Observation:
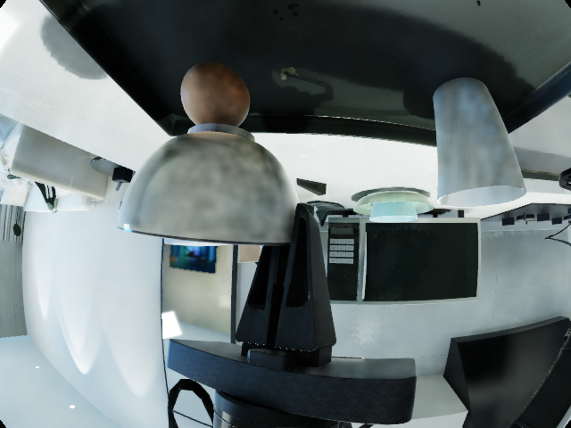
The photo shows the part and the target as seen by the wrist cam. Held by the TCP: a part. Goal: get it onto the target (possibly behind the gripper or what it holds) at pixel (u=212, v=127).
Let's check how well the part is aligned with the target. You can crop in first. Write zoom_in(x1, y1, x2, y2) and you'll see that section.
zoom_in(140, 70, 310, 240)
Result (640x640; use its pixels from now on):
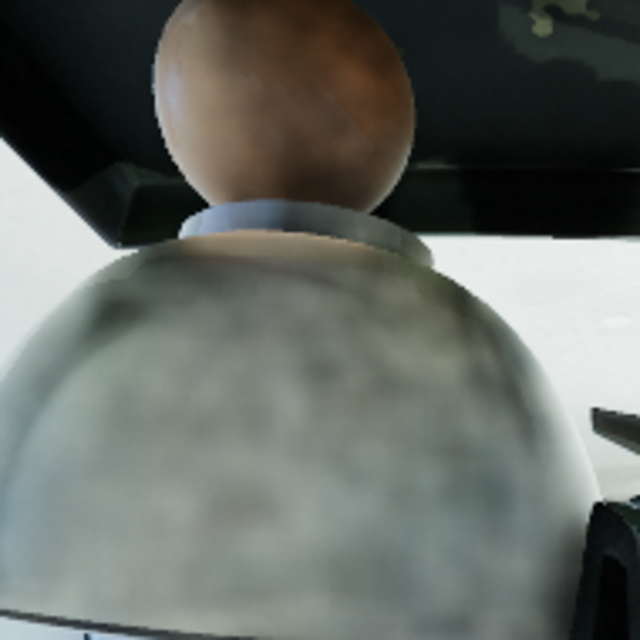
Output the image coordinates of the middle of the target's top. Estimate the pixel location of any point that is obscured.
(272, 214)
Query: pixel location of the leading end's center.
(306, 251)
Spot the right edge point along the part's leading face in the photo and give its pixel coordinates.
(432, 269)
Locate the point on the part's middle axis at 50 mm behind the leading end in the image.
(272, 537)
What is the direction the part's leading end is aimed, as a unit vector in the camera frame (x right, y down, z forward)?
[0.08, -1.00, 0.05]
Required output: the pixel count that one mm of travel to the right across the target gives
5.8
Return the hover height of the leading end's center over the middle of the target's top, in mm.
2.9 mm
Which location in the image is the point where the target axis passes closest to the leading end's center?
(269, 229)
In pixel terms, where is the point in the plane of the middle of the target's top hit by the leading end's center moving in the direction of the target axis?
(308, 236)
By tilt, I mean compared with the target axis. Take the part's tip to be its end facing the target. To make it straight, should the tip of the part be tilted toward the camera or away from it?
The tip should be tilted 6° away from the camera.
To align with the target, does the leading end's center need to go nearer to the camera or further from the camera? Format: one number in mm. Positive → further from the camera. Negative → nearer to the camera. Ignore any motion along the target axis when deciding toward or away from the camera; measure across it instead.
-6.5
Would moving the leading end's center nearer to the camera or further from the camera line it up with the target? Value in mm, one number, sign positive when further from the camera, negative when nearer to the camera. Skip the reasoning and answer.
-6.5
